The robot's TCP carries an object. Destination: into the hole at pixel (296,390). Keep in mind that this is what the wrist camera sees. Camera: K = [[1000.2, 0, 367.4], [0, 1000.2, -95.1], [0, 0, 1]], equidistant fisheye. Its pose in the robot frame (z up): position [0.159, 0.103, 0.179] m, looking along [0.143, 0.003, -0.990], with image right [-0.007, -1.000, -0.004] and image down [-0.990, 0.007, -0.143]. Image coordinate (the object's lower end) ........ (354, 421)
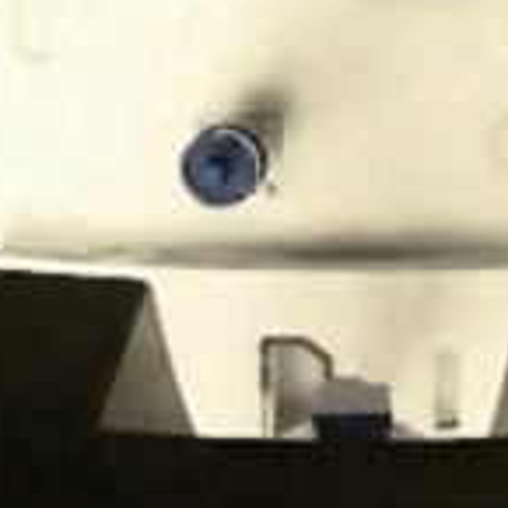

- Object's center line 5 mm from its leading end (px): (354, 431)
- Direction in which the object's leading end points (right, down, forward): [-0.01, 0.17, 0.99]
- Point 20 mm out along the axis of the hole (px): (288, 427)
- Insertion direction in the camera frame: [0.00, 0.14, 0.99]
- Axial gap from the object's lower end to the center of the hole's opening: 17.6 mm
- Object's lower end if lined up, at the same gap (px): (289, 422)
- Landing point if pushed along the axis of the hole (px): (355, 389)

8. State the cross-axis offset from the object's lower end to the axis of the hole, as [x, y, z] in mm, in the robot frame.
[-0.3, 11.2, 0.0]

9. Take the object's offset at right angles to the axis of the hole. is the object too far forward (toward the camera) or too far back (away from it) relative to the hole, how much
too far forward, 1.8 mm

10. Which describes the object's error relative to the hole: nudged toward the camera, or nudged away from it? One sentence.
It's nudged toward the camera.

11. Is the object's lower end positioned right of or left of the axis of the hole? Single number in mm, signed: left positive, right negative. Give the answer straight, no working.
-11.1

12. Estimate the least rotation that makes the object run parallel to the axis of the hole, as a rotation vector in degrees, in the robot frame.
[-1, -1, 0]

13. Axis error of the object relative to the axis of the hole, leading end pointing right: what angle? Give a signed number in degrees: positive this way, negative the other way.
0

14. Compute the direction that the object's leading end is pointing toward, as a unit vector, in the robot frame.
[-0.03, 0.01, -1.00]
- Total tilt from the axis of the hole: 2°
